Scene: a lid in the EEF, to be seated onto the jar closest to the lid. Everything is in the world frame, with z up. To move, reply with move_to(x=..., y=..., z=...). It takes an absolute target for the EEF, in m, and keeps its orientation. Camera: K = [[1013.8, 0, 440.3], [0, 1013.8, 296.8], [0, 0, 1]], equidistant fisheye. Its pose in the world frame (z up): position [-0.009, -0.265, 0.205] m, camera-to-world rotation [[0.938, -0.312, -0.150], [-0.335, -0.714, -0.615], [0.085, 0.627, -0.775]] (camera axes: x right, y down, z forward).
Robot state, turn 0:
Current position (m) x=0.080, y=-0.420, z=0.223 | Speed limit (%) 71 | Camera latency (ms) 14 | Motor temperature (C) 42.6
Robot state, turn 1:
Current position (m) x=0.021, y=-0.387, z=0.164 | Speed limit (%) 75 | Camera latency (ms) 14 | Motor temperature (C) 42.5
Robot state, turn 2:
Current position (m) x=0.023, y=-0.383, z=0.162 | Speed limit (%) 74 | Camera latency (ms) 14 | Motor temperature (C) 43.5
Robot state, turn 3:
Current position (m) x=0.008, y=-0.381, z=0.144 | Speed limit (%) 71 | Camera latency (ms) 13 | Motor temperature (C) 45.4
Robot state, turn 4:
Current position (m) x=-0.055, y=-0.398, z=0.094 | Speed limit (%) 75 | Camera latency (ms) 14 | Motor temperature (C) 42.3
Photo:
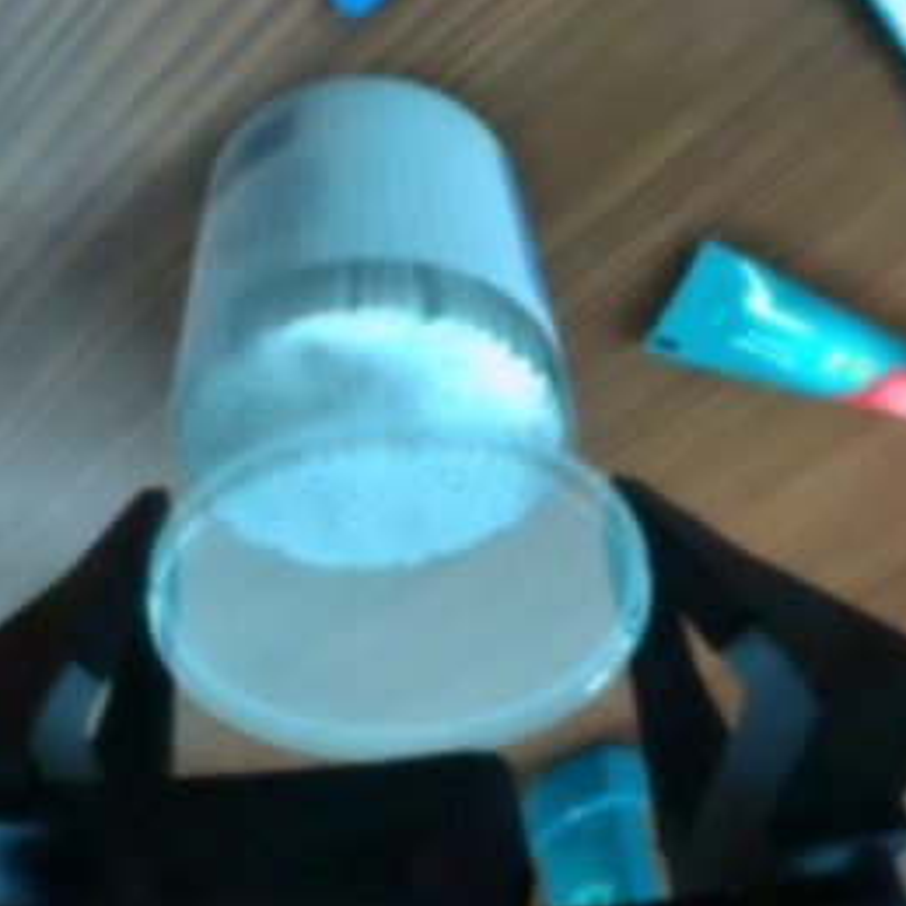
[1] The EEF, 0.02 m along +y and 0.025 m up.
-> move_to(x=-0.055, y=-0.378, z=0.119)
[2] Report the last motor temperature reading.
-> 42.3 C
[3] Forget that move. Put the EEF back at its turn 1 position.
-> move_to(x=0.021, y=-0.387, z=0.164)
